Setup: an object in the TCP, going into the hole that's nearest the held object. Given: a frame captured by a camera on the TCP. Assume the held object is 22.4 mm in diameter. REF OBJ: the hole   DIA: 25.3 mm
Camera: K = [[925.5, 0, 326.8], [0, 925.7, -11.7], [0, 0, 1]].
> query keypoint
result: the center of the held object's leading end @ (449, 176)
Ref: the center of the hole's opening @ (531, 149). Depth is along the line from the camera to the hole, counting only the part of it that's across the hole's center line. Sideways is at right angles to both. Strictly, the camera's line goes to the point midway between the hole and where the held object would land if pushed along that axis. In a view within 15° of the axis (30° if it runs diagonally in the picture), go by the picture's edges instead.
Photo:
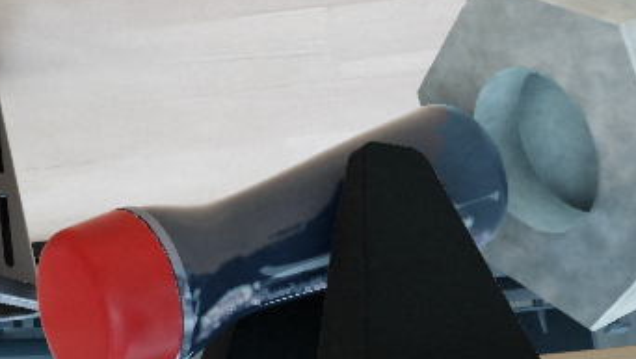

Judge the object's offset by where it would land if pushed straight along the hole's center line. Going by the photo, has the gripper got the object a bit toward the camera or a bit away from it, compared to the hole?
A bit away from the camera, 8.2 mm.
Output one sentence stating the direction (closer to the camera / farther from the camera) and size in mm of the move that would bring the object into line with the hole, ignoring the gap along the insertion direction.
Move it 8.2 mm closer to the camera.
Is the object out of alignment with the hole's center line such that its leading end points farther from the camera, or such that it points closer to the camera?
farther
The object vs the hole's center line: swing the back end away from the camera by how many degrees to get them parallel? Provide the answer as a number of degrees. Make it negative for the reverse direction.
+10
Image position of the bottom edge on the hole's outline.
(563, 231)
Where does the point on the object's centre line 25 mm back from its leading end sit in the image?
(330, 219)
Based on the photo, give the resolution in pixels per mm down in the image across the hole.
6.8
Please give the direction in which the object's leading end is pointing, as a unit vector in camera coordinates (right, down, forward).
[0.73, -0.10, 0.68]
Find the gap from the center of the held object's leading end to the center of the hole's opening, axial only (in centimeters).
0.99
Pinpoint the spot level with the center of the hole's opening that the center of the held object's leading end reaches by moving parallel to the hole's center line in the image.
(497, 159)
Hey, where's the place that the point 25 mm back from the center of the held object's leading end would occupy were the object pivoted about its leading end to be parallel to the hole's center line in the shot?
(312, 223)
